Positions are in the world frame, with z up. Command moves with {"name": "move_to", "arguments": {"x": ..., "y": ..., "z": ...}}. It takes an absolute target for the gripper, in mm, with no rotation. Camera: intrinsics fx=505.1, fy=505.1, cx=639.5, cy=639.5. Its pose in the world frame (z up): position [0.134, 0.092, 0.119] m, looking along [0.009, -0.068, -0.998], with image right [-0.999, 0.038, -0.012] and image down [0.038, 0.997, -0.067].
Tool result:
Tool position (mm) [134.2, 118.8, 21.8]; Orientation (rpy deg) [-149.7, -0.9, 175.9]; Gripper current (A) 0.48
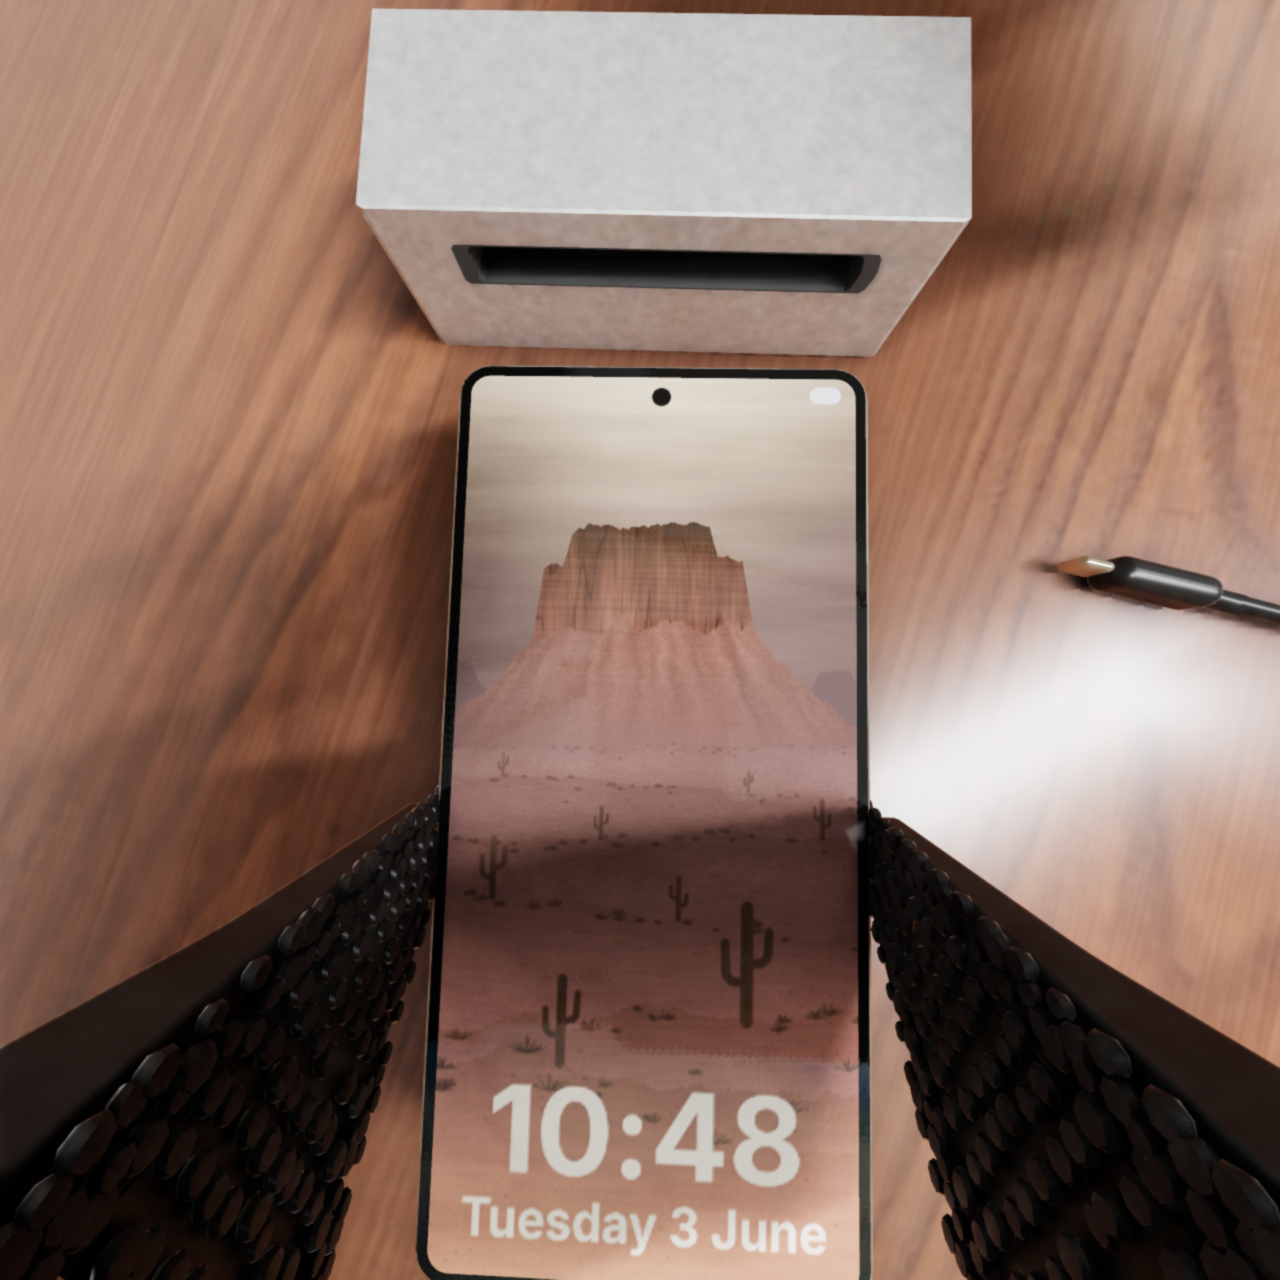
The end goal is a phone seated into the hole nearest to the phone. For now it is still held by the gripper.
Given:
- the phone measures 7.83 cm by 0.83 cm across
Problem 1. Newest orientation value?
[-149.7, -0.9, 175.9]
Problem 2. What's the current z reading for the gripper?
21.8
